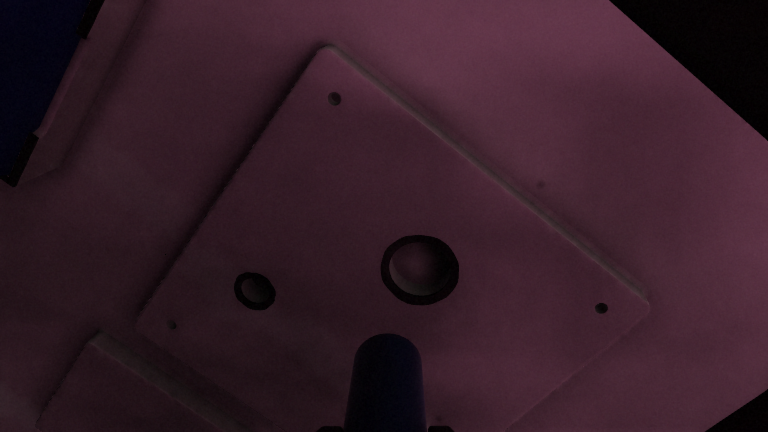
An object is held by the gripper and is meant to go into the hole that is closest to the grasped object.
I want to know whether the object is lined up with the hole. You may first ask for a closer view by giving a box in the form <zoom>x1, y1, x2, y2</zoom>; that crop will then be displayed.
<zoom>210, 152, 490, 432</zoom>
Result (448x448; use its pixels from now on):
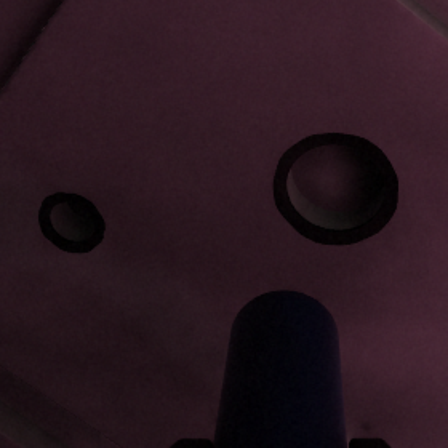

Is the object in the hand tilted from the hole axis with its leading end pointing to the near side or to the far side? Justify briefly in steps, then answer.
If it were straight, the object would be seen about 38° from end-on
It's seen about 29° from end-on
Its tail end leans 38 - 29 = 9° to the near side, so its leading end points to the far side
=> far side

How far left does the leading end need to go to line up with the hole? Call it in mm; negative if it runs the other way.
-3.4

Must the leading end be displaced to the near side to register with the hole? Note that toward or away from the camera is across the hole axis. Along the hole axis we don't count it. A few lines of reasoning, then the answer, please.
Leading end at [284, 338], hole at [335, 189]
Gap along the axis ≈ 29.4 mm
Pushed straight in, it lands at [306, 234]
Its miss has a component of 50.3 px to the far side
Scale that way ≈ 4.96 px/mm
Offset = 50.3 / 4.96 = 10.1 mm
=> yes

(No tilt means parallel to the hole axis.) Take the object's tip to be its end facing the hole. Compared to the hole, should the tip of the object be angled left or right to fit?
Right.

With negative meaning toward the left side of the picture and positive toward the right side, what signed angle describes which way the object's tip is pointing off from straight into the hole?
-5°
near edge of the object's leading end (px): [293, 289]
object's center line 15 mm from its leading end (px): [282, 396]
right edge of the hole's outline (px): [384, 199]
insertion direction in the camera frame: [0.14, -0.38, 0.91]
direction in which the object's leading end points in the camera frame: [0.02, -0.25, 0.97]
